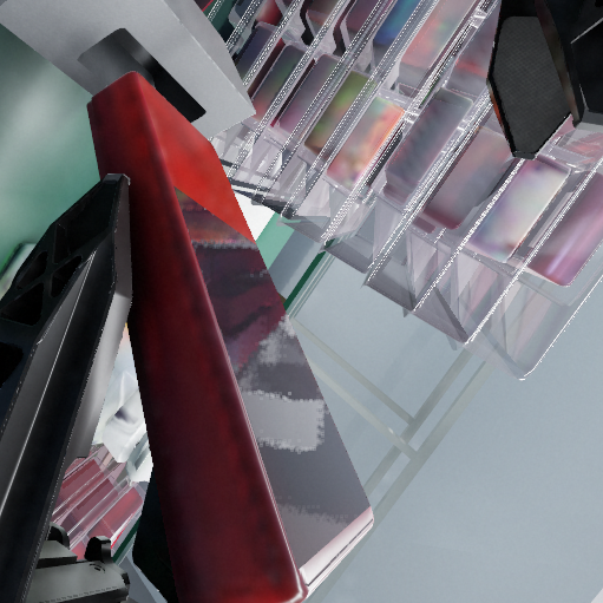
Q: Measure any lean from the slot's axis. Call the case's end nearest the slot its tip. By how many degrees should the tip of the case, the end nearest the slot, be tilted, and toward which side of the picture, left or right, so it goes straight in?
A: 4° to the right
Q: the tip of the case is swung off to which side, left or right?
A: left
